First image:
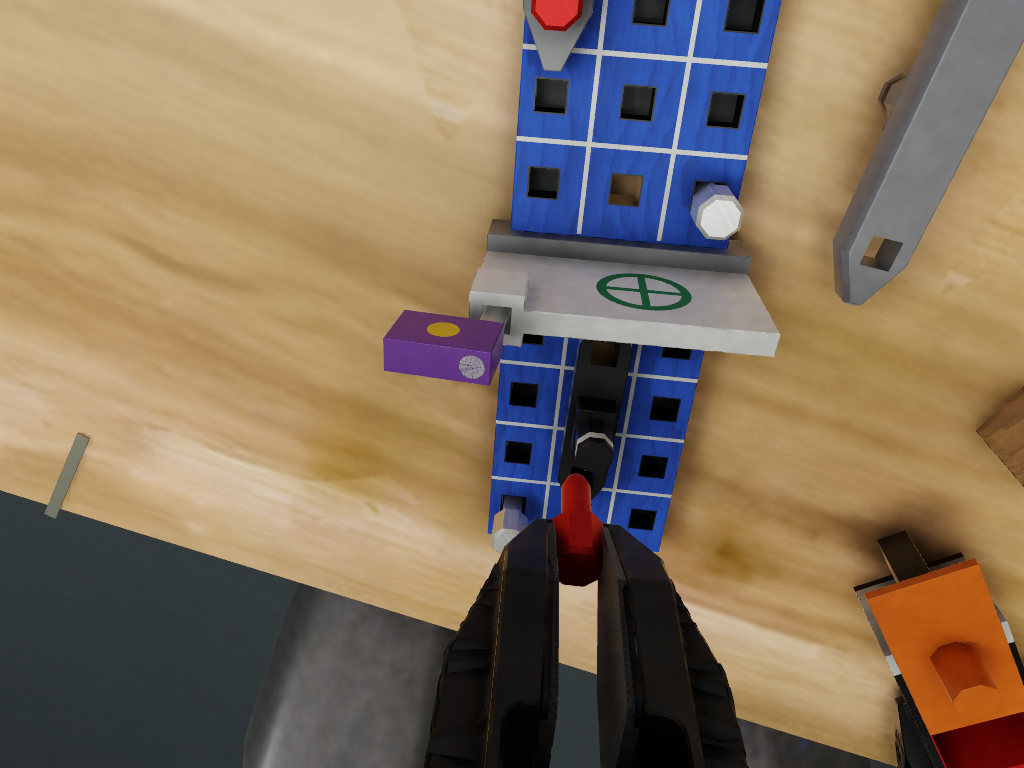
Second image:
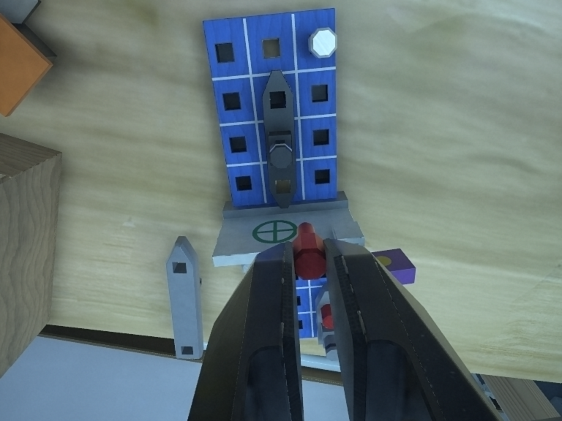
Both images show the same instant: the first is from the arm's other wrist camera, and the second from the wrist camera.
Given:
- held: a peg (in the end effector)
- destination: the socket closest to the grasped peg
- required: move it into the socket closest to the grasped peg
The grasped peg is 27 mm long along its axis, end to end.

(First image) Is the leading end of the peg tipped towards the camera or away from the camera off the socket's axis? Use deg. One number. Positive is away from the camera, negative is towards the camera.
-4
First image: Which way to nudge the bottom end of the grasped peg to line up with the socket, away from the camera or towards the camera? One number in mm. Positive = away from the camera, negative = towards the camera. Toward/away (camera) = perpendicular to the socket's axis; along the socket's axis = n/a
-3.9
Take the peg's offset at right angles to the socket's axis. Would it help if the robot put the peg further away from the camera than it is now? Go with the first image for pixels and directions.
No
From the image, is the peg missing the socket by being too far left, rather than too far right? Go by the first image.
Yes
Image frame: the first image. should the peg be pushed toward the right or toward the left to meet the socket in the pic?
toward the right
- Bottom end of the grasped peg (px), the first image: x=575, y=479
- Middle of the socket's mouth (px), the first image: x=605, y=354
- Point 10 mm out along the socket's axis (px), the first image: x=606, y=370
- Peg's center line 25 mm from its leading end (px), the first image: x=576, y=562
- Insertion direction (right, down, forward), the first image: [0.08, -0.49, 0.87]
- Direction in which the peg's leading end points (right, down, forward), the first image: [0.06, -0.54, 0.84]
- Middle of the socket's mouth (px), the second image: x=283, y=186
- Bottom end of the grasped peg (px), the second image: x=305, y=226
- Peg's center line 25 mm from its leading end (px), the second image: x=309, y=262
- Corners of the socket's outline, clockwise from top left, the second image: x=275, y=180, x=289, y=179, x=290, y=193, x=276, y=193
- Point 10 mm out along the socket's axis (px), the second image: x=283, y=194
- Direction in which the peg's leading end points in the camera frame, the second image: [0.01, -0.39, 0.92]
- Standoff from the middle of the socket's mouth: 53.9 mm
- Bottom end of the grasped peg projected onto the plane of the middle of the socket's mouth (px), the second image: x=296, y=176
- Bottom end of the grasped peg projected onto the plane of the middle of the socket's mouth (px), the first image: x=576, y=367
